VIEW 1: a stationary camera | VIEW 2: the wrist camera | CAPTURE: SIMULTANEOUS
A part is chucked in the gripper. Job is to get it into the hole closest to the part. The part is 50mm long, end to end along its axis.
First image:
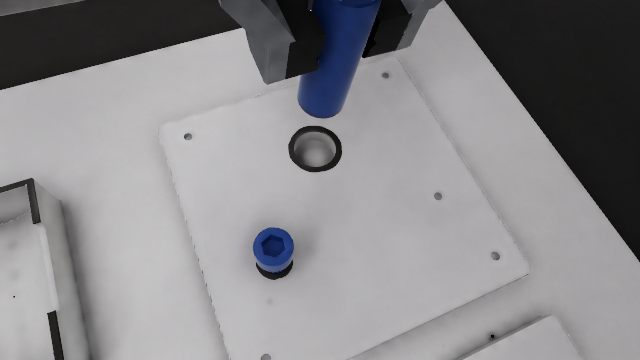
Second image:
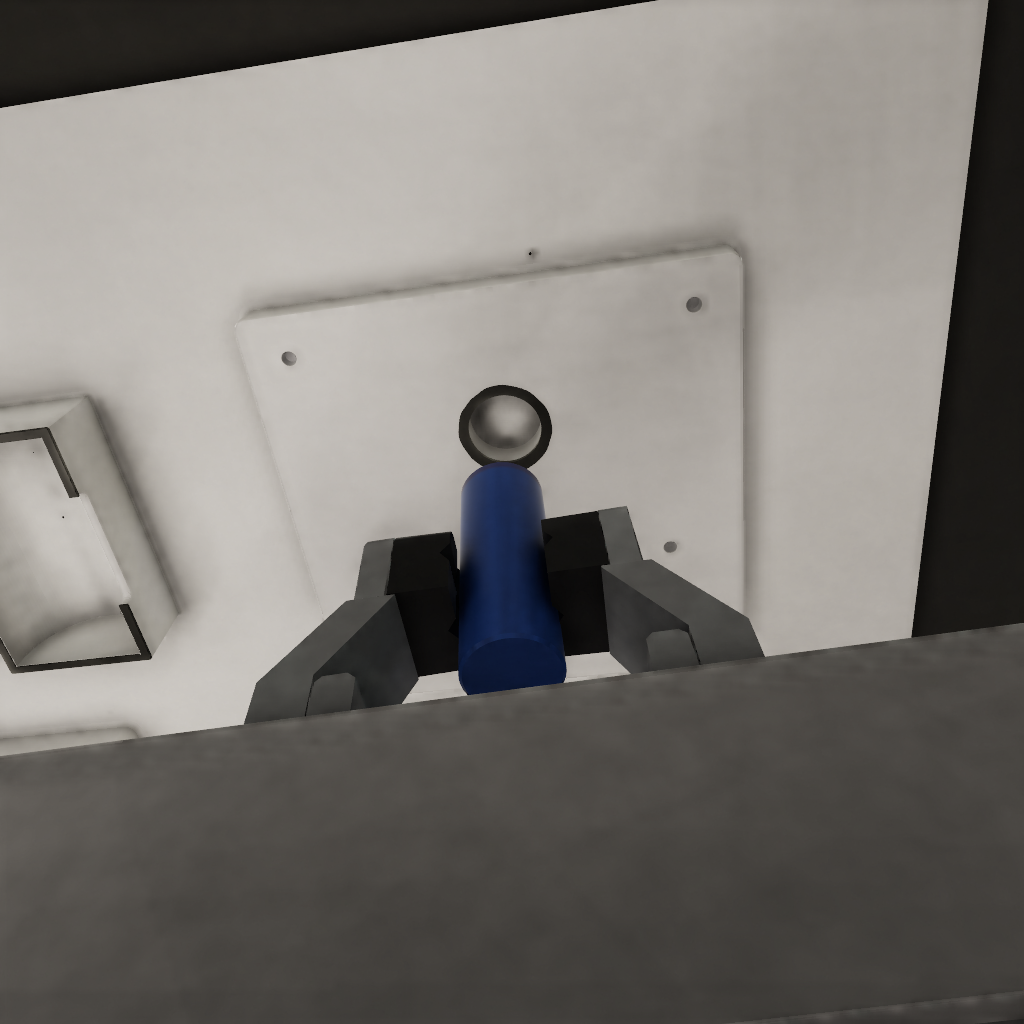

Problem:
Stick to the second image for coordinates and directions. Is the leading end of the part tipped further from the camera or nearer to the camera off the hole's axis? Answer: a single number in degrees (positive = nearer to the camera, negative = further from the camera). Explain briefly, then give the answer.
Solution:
Leading end at (501,495)
30 mm back along its center line: (507,592)
If it were straight, that would be at (496,581)
The difference has a component of 11.0 px further from the camera
At about 4.92 px/mm, that's 11.0 / 4.92 = 2.2 mm
Its tail end leans asin(2.2 / 30) = 4° that way, so its leading end points nearer to the camera
=> +4
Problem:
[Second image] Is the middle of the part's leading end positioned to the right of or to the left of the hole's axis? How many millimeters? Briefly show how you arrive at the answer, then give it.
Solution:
Leading end at (501,495), hole at (504,429)
Gap along the axis ≈ 33.1 mm
Pushed straight in, it lands at (505,428)
Its miss has a component of 0.3 px to the right
Scale that way ≈ 4.27 px/mm
Offset = 0.3 / 4.27 = 0.1 mm
=> Right, 0.1 mm
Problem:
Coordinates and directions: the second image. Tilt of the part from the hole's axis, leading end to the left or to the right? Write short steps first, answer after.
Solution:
Leading end at (501,495)
30 mm back along its center line: (507,592)
If it were straight, that would be at (496,581)
The difference has a component of 11.0 px to the right
At about 5.96 px/mm, that's 11.0 / 5.96 = 1.8 mm
Its tail end leans asin(1.8 / 30) = 3° that way, so its leading end points to the left
=> Left
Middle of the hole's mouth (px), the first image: (315,148)
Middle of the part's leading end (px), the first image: (320,98)
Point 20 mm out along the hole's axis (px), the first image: (318,120)
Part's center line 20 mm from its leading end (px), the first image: (330,61)
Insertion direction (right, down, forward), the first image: [-0.07, 0.44, 0.90]
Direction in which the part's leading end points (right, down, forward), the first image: [-0.14, 0.38, 0.91]
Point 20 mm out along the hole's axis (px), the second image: (502,467)
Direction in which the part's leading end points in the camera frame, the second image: [-0.04, -0.56, 0.83]
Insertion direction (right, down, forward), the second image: [0.01, -0.49, 0.87]
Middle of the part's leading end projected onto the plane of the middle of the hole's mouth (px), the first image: (315,147)
